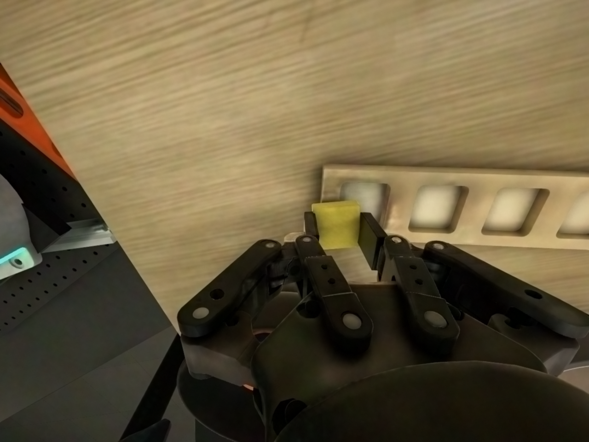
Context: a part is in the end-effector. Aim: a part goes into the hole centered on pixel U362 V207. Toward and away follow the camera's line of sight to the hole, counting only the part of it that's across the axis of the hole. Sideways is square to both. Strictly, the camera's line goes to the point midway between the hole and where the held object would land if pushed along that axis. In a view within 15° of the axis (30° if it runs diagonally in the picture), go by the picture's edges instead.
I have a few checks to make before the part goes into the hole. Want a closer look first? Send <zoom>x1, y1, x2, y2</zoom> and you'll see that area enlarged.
<zoom>250, 120, 450, 320</zoom>
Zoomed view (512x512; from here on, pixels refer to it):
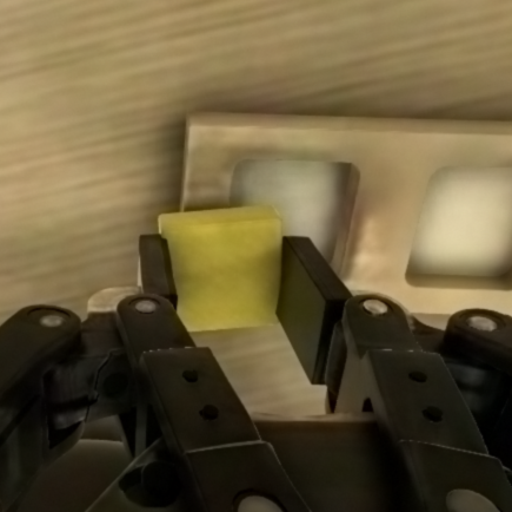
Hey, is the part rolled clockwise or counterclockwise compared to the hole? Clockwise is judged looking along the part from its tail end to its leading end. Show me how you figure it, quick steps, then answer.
Across its leading end, its midline runs from (160, 265) to (272, 256)
Matched to the hole, that would run from (160, 260) to (271, 261)
So it's rolled about 6° counterclockwise
Final answer: counterclockwise
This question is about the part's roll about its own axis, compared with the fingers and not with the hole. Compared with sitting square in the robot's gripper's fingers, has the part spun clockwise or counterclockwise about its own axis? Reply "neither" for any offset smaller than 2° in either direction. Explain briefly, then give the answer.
Across its leading end, its midline runs from (160, 265) to (272, 256)
Square in the fingers, that would run from (160, 260) to (272, 261)
So it's rolled about 6° counterclockwise
Final answer: counterclockwise
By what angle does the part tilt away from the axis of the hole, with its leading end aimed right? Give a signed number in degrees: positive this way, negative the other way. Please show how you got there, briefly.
Leading end at (216, 260)
10 mm back along its center line: (222, 278)
If it were straight, that would be at (219, 278)
The difference has a component of 2.9 px right
At about 3.89 px/mm, that's 2.9 / 3.89 = 0.7 mm
Its tail end leans asin(0.7 / 10) = 4° that way, so its leading end points left
Final answer: -4
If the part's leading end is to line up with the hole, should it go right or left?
right
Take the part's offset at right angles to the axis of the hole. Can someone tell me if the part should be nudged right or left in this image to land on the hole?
It should be nudged right.
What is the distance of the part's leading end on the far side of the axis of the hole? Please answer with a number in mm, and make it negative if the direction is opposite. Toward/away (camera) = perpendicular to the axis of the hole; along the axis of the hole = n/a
1.1
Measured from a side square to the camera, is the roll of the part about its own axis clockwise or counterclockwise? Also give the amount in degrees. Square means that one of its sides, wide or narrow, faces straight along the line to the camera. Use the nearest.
16° clockwise
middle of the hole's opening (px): (288, 223)
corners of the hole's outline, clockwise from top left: (234, 157), (363, 163), (338, 284), (220, 278)
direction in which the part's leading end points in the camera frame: [-0.02, -0.44, 0.90]
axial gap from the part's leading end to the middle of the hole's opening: 6.6 mm
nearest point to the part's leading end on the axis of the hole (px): (292, 234)
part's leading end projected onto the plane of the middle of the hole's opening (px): (214, 250)
